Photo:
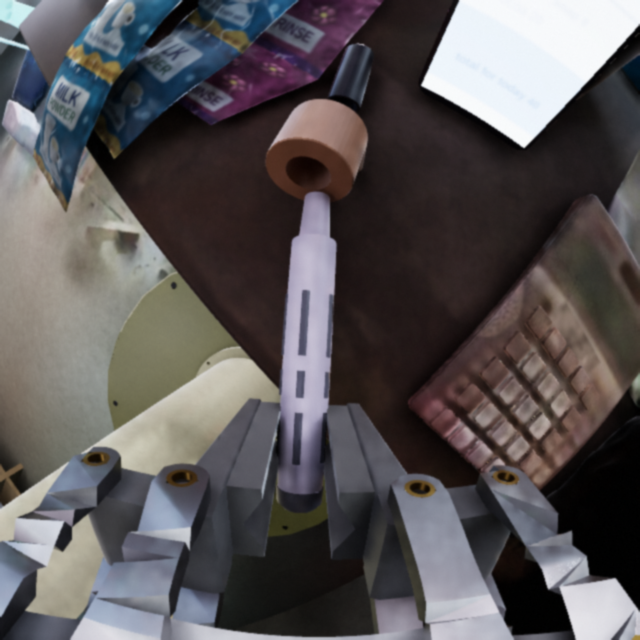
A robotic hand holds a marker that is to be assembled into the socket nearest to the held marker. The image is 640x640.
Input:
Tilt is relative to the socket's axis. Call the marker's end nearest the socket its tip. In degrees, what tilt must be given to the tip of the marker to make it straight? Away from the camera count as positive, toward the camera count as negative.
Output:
+6°
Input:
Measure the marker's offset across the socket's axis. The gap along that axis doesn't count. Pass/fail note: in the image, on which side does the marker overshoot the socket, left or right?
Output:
Right
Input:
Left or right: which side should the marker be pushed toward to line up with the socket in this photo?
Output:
left
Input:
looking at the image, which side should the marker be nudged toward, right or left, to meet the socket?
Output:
left
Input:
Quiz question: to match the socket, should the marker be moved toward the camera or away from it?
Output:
Toward it
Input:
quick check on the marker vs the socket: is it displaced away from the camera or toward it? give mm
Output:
away from the camera, 10 mm
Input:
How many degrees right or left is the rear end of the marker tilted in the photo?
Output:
15° right.
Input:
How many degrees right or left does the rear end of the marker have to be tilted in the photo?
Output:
15° left.
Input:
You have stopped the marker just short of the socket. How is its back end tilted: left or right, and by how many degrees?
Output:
Right, 15°
